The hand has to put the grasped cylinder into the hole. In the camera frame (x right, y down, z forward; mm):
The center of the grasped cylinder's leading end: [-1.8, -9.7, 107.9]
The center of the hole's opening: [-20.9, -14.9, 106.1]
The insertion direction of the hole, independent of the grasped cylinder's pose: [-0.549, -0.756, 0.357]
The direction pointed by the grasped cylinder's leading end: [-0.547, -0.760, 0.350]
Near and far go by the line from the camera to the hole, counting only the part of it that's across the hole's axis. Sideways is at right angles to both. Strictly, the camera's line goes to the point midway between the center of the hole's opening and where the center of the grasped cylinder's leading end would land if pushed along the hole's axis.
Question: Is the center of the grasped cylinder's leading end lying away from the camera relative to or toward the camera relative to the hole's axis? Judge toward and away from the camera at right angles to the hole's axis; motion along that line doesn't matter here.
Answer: away
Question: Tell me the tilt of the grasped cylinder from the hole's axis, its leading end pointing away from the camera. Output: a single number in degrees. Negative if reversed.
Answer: 0
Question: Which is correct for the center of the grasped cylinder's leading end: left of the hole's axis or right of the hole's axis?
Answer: right
